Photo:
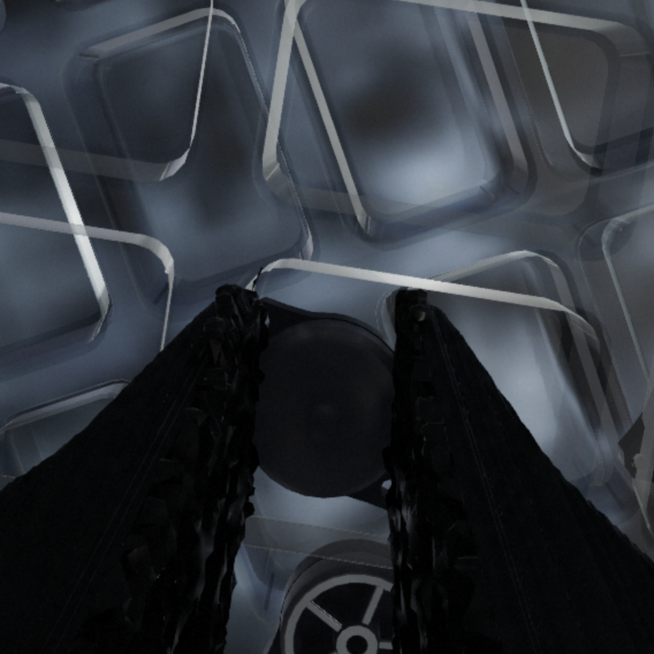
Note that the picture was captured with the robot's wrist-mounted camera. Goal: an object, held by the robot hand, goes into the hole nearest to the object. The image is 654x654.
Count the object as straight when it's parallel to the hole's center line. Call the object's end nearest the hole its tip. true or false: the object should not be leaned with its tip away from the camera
true
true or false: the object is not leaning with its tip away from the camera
false
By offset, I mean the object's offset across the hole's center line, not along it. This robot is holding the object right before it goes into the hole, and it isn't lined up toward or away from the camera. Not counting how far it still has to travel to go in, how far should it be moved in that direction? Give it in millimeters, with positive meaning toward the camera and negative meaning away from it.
-1.8 mm
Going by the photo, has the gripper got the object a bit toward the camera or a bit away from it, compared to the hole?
A bit toward the camera, 1.8 mm.
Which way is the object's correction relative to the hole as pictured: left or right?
Right
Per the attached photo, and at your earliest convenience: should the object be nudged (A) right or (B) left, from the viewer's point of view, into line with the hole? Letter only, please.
A
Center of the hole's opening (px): [408, 402]
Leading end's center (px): [325, 397]
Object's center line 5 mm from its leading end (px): [324, 411]
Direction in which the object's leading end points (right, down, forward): [0.02, 0.03, 1.00]
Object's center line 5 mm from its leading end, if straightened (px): [324, 416]
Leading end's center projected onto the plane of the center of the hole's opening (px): [325, 392]
